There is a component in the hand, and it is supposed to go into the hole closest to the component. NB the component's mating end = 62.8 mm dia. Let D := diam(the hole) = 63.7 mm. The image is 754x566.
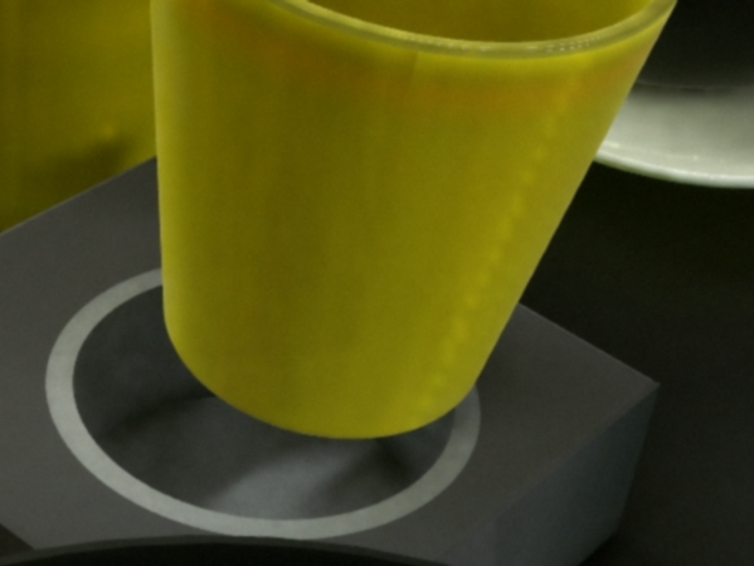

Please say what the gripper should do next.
Swing the component's back end 3 deg left and 3 deg away from the camera, pivoting on its bottom. Shift the component 8 mm left and 12 mm towards the camera. Then slide it straight in.
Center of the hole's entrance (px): [266, 387]
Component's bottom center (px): [323, 330]
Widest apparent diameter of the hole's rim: 383 px
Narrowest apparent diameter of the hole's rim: 244 px
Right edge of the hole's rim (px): [454, 412]
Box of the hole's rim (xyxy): [72, 272, 453, 520]
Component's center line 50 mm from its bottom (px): [378, 86]
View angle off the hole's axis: 50 deg
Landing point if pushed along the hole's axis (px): [321, 348]
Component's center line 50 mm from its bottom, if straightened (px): [360, 74]
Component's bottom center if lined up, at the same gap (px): [268, 368]
